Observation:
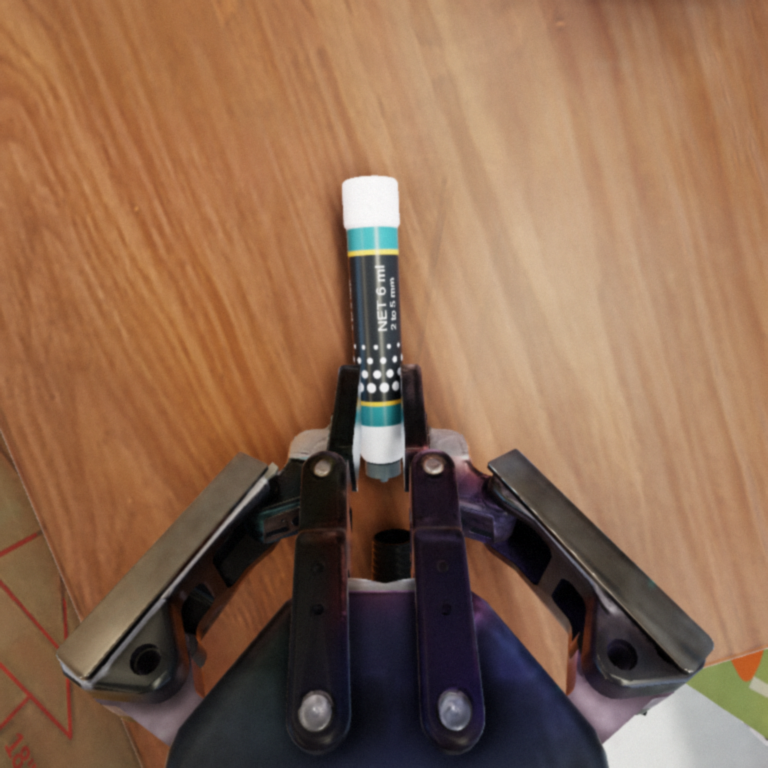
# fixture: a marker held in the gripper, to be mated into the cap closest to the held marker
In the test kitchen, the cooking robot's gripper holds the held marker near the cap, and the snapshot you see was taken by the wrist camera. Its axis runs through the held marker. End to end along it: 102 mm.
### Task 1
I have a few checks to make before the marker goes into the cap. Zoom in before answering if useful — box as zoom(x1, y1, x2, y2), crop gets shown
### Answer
zoom(260, 380, 490, 610)
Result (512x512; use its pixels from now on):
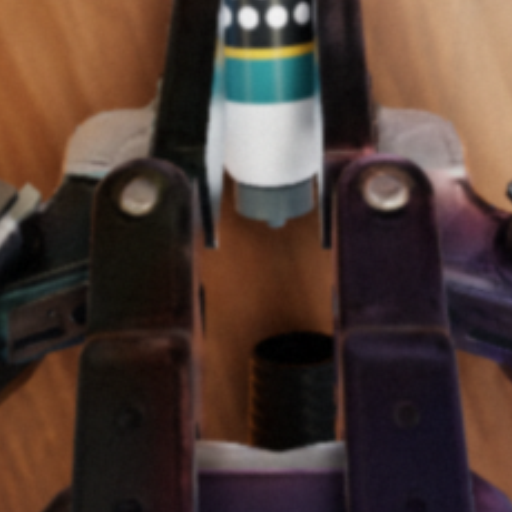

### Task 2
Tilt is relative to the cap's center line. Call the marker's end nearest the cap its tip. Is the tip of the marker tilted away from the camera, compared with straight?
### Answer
Yes

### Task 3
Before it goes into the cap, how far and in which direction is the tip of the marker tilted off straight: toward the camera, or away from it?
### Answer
5.6° away from the camera
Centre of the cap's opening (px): [297, 348]
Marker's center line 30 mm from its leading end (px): [267, 45]
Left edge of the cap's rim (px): [253, 350]
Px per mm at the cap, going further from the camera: 2.4
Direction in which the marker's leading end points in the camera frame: [0.05, 0.98, 0.19]
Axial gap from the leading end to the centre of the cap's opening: 20 mm
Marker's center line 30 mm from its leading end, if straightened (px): [266, 42]
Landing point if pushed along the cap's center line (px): [282, 347]
